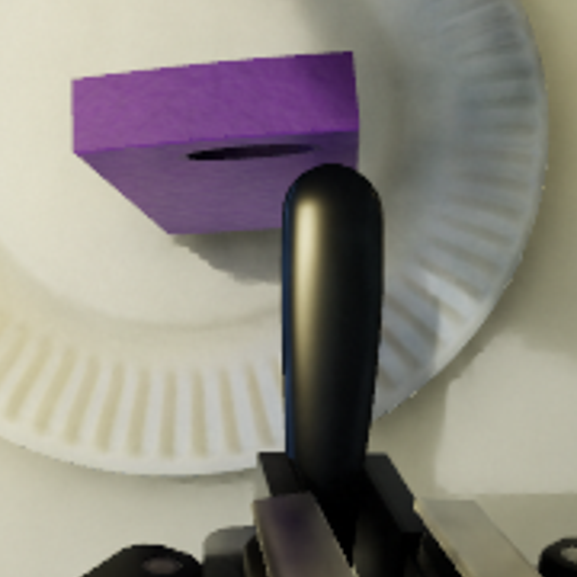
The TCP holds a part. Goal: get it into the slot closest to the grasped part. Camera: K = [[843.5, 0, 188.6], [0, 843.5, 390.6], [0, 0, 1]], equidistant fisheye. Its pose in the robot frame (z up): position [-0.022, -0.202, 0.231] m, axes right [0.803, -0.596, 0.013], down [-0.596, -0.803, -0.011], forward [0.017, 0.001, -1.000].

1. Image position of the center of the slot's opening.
(249,152)
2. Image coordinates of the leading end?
(331,164)
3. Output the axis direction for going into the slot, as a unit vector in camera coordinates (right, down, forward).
[-0.04, -1.00, 0.01]
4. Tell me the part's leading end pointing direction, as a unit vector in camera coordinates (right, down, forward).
[0.03, -1.00, -0.01]
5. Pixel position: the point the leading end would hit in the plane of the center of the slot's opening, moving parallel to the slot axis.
(330,151)
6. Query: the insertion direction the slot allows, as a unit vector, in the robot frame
[0.56, 0.83, 0.00]
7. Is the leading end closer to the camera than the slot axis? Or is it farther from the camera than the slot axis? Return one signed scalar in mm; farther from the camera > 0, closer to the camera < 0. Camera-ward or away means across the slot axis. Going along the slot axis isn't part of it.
+3
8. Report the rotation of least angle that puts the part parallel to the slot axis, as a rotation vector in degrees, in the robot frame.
[-1, 1, 4]
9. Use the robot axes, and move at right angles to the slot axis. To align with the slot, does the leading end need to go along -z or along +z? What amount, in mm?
0 mm
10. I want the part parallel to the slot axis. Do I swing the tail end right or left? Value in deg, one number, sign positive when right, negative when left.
+4
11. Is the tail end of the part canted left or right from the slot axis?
Left
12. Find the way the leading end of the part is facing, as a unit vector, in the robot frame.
[0.62, 0.79, 0.02]
